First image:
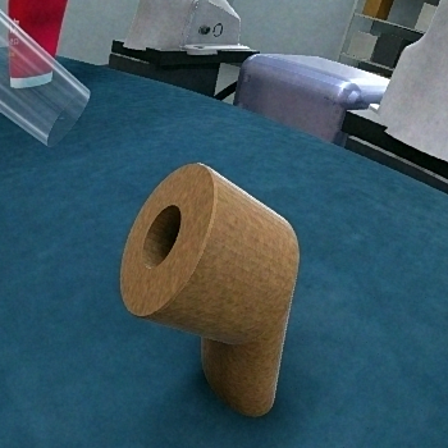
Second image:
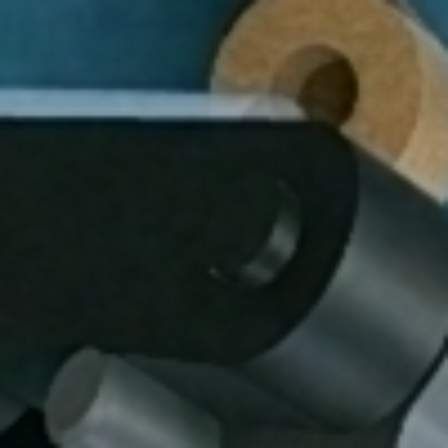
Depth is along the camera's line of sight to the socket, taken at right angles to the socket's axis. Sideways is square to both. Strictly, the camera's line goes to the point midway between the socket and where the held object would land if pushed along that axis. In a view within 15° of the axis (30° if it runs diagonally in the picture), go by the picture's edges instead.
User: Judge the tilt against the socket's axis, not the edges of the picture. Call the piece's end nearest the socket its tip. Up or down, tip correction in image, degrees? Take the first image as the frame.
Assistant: Up 5°
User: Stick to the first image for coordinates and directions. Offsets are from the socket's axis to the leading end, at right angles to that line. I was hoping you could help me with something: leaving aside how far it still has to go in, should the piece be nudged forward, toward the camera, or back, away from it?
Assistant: back
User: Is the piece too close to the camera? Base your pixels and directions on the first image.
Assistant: Yes.
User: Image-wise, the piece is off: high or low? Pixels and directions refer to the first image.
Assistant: High
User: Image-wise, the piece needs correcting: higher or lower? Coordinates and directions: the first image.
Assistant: Lower
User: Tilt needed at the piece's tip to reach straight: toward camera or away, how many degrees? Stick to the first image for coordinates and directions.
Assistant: Toward, 10°
